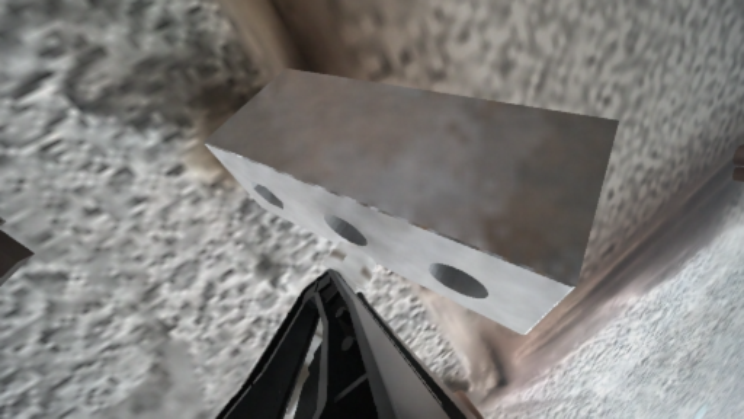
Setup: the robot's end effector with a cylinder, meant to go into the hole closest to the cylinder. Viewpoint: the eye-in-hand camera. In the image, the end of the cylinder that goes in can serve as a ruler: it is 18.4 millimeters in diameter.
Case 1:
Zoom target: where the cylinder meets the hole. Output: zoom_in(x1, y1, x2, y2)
zoom_in(290, 190, 440, 340)
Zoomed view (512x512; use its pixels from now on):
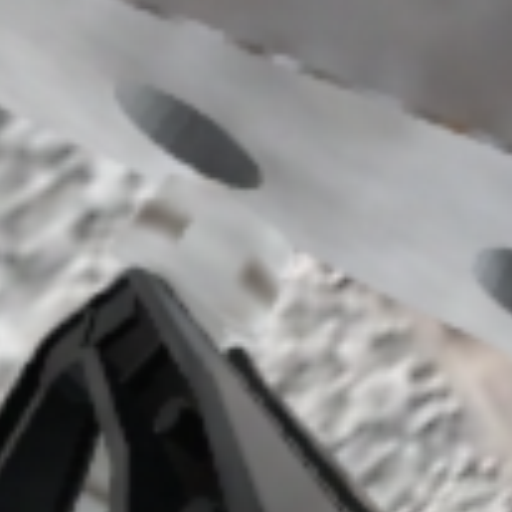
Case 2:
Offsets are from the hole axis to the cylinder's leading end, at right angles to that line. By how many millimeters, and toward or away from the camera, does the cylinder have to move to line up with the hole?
3.1 mm away from the camera.
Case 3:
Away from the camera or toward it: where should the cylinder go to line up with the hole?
Away from it
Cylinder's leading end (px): (231, 215)
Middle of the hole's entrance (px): (186, 137)
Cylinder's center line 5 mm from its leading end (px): (206, 254)
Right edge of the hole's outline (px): (260, 186)
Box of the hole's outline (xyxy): [113, 80, 261, 190]
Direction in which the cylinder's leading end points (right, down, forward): [0.50, -0.77, 0.39]
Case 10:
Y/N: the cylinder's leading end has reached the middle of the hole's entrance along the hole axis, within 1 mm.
No
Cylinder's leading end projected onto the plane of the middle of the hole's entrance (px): (257, 174)
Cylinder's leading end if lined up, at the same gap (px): (159, 176)
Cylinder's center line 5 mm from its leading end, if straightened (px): (206, 253)
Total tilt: 1°
